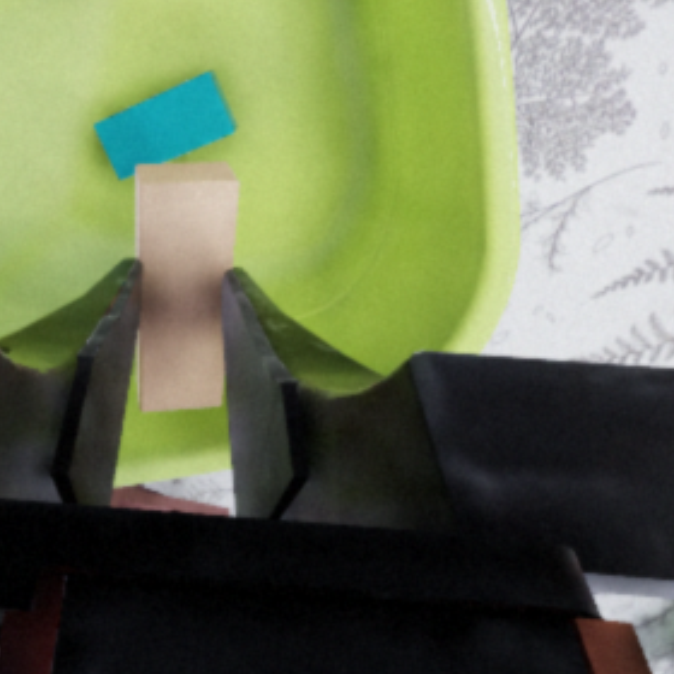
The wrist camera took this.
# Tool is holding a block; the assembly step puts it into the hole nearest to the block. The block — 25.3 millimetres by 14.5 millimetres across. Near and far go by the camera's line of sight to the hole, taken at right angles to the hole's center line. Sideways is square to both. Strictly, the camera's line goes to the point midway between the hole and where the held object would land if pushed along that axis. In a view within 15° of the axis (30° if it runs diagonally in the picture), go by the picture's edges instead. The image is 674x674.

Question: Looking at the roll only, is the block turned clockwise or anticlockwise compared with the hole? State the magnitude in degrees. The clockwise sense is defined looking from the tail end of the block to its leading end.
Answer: Anticlockwise, 9.3 degrees
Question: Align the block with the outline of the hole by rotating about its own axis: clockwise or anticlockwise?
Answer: Clockwise
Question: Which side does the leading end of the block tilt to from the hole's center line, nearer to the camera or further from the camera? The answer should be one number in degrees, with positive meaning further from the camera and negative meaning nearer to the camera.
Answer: -5.9
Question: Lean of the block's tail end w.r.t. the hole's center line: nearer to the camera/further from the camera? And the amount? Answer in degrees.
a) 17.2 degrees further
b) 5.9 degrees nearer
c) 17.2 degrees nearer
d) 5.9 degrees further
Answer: d
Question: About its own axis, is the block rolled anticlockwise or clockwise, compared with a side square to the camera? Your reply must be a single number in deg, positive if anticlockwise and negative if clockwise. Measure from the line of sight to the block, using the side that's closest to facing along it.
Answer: 9.2
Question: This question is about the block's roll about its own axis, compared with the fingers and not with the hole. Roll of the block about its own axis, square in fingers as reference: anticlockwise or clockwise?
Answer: Anticlockwise
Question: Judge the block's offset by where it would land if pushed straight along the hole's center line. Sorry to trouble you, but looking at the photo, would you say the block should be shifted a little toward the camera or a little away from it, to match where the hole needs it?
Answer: toward
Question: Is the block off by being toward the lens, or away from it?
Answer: Away from the lens, 1.6 mm.
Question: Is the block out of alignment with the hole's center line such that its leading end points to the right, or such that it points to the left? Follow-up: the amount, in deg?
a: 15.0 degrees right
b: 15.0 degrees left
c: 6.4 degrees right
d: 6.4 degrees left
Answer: a
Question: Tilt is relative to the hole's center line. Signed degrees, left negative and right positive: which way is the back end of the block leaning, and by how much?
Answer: -15.0°
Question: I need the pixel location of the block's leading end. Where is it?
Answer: (178, 393)
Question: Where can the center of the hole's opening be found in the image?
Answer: (148, 527)
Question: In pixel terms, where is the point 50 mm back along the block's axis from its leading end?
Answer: (183, 255)
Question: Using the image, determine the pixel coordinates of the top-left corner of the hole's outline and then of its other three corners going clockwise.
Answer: (117, 499), (183, 511), (181, 556), (111, 543)
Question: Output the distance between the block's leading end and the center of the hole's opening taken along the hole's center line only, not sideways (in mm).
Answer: 79.6 mm
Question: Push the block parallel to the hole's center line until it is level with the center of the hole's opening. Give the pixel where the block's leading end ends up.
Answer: (130, 512)
